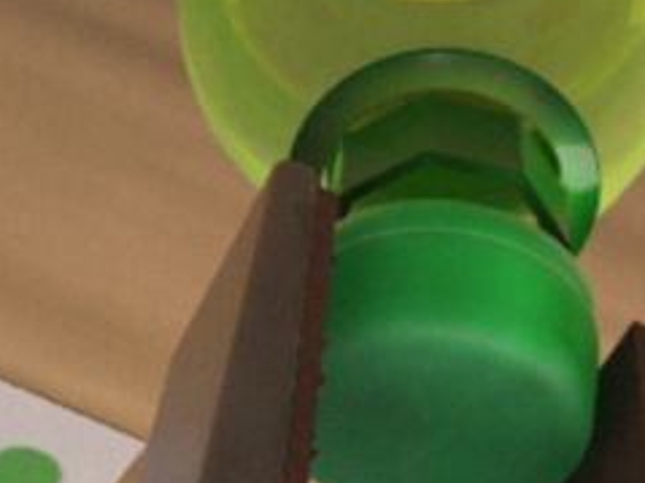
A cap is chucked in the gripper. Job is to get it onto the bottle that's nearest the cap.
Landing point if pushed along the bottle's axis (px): [441, 278]
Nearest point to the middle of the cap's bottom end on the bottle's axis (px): [443, 291]
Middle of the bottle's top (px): [443, 261]
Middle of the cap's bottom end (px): [441, 308]
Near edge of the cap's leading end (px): [437, 198]

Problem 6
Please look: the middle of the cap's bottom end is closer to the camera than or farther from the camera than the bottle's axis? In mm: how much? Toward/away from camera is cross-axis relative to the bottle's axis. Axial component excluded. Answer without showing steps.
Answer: 1.9 mm farther
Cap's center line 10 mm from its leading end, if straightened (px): [442, 368]

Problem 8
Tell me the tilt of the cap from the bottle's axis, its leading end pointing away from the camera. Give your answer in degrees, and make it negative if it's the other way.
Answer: -14.1

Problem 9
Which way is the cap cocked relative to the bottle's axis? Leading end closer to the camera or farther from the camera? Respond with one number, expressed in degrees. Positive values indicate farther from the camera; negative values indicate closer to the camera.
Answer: -14.1
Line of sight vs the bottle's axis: 32.0°
